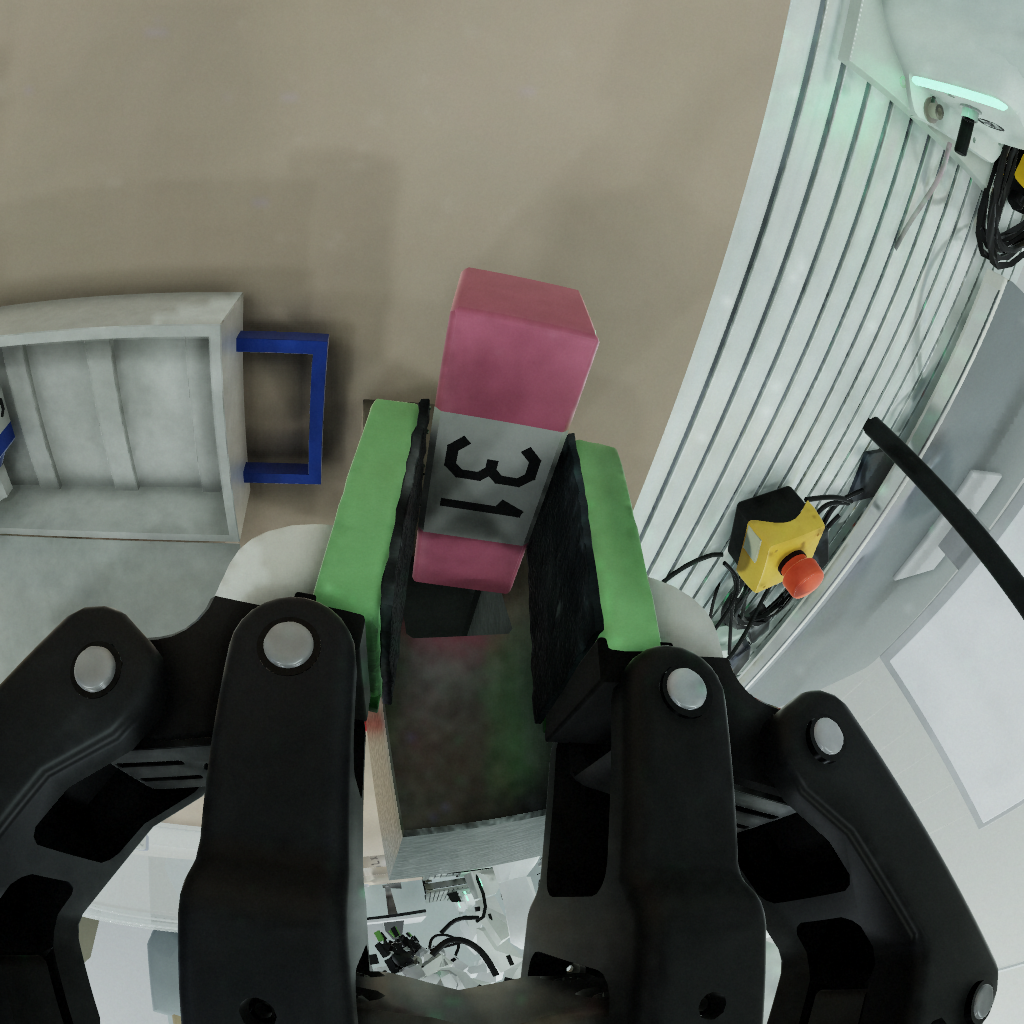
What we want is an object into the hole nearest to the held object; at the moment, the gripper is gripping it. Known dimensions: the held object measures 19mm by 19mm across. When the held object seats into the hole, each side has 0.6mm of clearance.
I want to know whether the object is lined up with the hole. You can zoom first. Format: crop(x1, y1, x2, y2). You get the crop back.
crop(310, 220, 780, 690)
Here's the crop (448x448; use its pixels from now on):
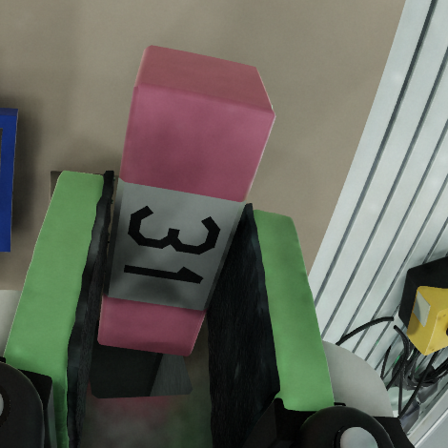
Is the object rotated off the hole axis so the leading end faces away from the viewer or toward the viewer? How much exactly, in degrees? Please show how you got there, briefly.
If it were straight, the object would be seen about 46° from end-on
It's seen about 41° from end-on
Its tail end leans 46 - 41 = 5° toward the viewer, so its leading end points away from the viewer
=> Away, 5°
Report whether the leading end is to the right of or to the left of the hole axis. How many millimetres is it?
Right, 0.1 mm
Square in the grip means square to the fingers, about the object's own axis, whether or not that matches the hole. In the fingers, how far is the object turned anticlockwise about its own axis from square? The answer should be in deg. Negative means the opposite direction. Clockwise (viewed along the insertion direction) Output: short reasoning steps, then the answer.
Across its leading end, its midline runs from [102, 311] to [190, 323]
Square in the fingers, that would run from [102, 311] to [190, 324]
So it's rolled about 0°
=> 0
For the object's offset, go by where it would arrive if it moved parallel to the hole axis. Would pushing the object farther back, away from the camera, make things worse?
Yes
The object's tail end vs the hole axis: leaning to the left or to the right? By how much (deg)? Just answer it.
Left, 1°
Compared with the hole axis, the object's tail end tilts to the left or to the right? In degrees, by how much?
Left, 1°
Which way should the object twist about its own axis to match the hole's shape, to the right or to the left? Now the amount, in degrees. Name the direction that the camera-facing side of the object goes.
Right, 13°
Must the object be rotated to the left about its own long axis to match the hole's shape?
No
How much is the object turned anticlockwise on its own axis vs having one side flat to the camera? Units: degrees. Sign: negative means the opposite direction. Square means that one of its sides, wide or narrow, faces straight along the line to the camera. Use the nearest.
7
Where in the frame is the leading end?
[146, 317]
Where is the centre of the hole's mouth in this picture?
[135, 356]
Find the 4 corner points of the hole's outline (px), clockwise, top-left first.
[82, 320], [171, 320], [194, 393], [92, 398]
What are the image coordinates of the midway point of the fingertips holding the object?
[167, 232]
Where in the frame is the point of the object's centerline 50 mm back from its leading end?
[199, 96]
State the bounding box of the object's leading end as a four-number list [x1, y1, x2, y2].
[96, 279, 190, 359]
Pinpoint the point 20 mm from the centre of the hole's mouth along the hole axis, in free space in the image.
[154, 283]
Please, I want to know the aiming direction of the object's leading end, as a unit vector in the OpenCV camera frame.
[-0.22, 0.70, 0.68]
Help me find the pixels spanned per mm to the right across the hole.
4.9
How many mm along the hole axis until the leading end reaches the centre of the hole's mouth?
2.9 mm
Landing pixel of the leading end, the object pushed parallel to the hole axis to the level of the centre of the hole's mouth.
[143, 327]
